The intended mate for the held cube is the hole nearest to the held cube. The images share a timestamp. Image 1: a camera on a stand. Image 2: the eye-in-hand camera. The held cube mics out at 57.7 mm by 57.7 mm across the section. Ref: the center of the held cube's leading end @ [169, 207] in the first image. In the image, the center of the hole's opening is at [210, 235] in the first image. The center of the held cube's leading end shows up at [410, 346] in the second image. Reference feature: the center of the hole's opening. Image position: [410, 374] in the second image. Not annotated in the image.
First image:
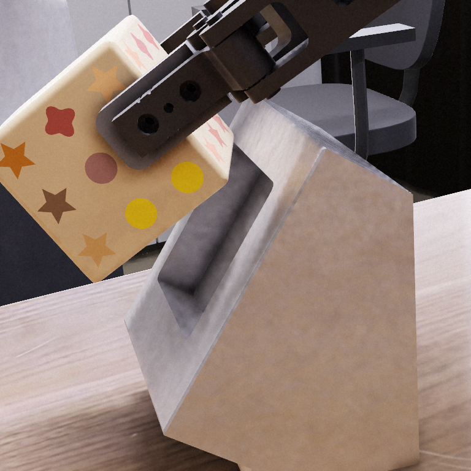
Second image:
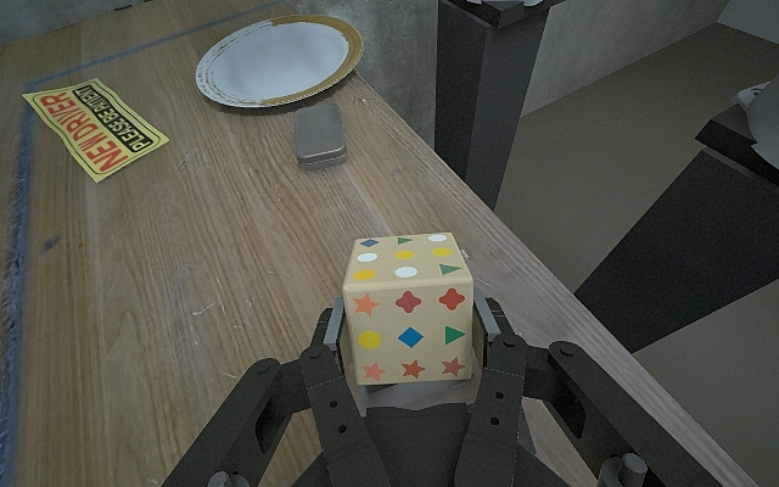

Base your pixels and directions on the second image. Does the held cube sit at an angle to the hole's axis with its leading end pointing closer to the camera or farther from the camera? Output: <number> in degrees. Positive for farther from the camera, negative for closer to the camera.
22
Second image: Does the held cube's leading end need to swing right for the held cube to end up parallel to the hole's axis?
Yes
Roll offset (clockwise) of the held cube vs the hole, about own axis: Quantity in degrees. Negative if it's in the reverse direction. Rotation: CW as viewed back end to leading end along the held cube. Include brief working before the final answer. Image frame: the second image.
Across its leading end, its midline runs from [361, 349] to [460, 342]
Matched to the hole, that would run from [361, 355] to [458, 336]
So it's rolled about 11° clockwise
Answer: 11
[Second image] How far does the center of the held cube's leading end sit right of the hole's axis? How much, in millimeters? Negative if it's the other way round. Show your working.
Leading end at [410, 346], hole at [410, 374]
Gap along the axis ≈ 16.1 mm
Pushed straight in, it lands at [419, 372]
Its miss has a component of 8.4 px right
Scale that way ≈ 1.74 px/mm
Offset = 8.4 / 1.74 = 4.8 mm
Answer: 4.8
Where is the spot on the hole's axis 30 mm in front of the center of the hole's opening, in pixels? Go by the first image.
[134, 199]
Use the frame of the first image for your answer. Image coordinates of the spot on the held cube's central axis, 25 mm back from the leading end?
[121, 153]
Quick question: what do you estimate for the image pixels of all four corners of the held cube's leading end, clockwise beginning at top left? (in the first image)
[119, 228], [236, 137], [230, 182], [95, 287]
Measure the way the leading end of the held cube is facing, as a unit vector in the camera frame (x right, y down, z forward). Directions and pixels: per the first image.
[0.63, 0.74, 0.24]
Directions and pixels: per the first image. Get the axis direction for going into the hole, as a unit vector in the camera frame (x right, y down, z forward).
[0.84, 0.40, 0.35]
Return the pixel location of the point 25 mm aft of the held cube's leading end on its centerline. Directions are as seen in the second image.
[408, 309]
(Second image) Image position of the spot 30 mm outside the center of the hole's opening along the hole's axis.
[395, 325]
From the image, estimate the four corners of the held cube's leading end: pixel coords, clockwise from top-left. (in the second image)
[365, 319], [452, 314], [471, 381], [357, 387]
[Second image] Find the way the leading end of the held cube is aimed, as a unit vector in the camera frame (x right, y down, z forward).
[0.08, 0.92, 0.38]
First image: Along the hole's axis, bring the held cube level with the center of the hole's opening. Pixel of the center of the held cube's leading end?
[209, 226]
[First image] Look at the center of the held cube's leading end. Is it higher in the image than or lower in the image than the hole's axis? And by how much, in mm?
2.5 mm higher
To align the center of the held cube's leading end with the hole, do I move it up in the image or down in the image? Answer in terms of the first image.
Down
